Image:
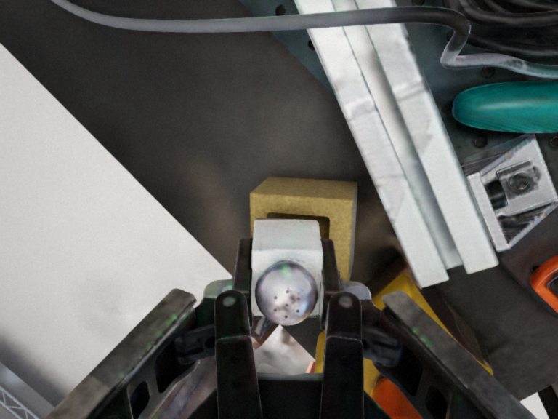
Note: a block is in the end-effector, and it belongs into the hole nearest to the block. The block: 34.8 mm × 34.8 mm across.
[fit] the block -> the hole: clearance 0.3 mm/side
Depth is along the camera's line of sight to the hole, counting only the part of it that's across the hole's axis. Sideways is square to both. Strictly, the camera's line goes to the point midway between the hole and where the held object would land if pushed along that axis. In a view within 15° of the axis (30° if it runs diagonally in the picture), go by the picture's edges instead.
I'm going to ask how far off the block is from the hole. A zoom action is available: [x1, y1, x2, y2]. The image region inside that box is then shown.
[180, 190, 400, 410]
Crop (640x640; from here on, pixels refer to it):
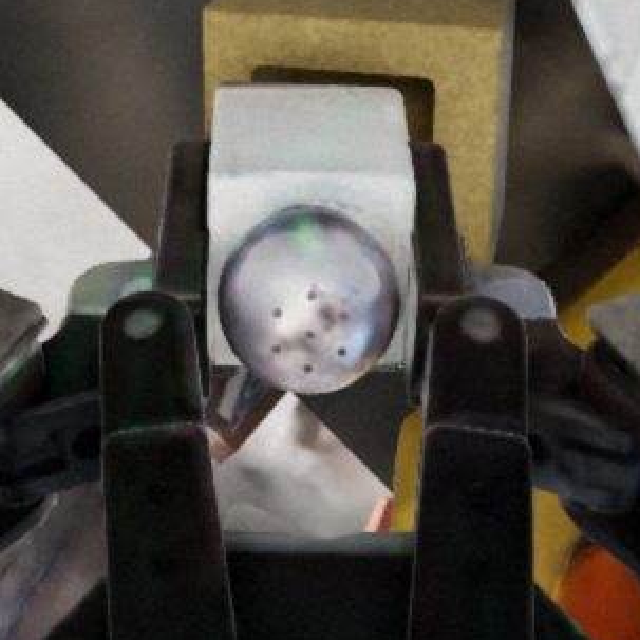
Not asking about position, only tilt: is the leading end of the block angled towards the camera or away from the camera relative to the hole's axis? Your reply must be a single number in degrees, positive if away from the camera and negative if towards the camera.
13
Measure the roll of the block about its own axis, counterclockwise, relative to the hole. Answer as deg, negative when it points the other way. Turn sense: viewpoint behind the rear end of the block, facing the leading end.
-1
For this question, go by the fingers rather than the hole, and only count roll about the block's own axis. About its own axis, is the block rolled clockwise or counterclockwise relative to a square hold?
Clockwise
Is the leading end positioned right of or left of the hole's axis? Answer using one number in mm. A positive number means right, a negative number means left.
-4.5
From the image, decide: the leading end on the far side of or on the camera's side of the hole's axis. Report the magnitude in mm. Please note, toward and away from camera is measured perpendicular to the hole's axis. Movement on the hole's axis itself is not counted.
Far side, 2.9 mm
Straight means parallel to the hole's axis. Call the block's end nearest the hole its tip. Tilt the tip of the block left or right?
Right
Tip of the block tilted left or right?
Left
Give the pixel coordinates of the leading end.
(305, 173)
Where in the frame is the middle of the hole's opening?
(340, 158)
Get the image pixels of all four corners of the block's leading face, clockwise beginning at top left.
(216, 78), (402, 86), (391, 265), (210, 257)
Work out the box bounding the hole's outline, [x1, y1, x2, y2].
[251, 64, 435, 251]
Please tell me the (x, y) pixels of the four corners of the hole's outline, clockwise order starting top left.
(251, 64), (435, 78), (428, 251), (252, 232)
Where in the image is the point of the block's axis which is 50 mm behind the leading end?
(307, 259)
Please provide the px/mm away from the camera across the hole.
4.7
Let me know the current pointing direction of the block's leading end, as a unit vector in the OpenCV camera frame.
[0.01, -0.16, 0.99]
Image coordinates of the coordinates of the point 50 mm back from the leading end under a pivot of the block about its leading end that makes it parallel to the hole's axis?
(230, 298)
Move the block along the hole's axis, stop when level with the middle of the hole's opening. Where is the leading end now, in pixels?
(313, 158)
